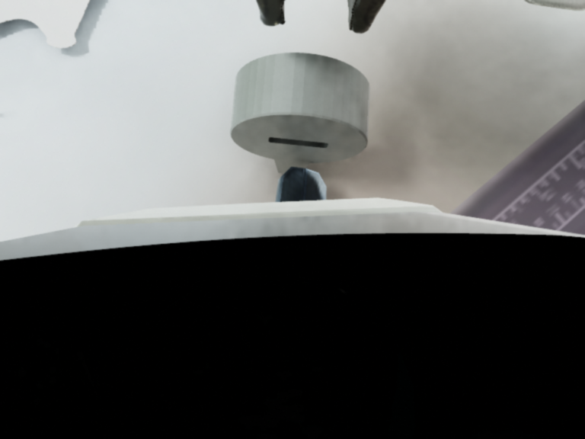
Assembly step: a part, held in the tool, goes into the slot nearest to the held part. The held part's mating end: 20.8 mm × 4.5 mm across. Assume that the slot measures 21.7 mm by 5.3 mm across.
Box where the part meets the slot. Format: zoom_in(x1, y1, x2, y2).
zoom_in(250, 120, 360, 230)
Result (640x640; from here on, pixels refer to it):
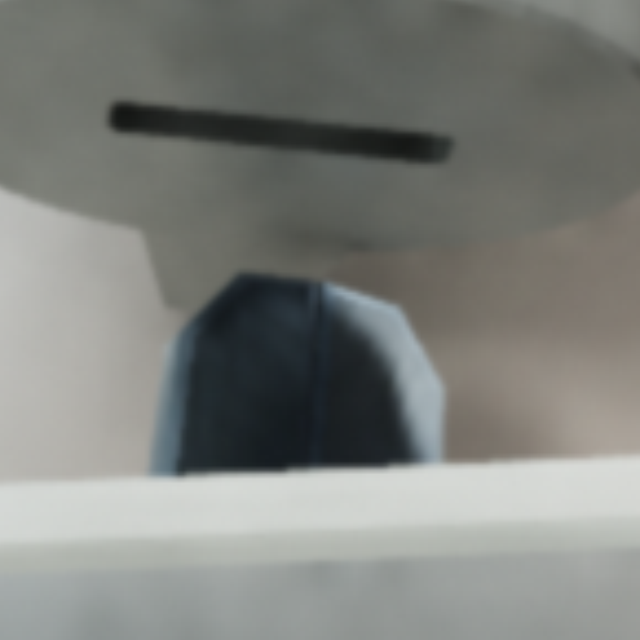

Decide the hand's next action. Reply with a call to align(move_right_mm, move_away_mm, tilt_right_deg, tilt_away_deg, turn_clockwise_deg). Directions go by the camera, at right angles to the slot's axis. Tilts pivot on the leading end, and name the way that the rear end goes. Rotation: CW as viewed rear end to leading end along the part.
align(-2.8, -21.9, 0, 8, -15)

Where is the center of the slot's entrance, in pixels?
(280, 133)

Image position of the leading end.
(311, 288)

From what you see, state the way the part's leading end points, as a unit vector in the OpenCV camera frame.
[0.07, -0.95, 0.29]

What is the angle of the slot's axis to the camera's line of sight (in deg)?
70.2

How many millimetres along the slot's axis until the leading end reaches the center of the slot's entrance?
3.5 mm

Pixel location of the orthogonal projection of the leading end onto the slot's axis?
(276, 186)

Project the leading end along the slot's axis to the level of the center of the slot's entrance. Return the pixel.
(314, 241)

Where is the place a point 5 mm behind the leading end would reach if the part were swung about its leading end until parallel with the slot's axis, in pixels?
(306, 356)
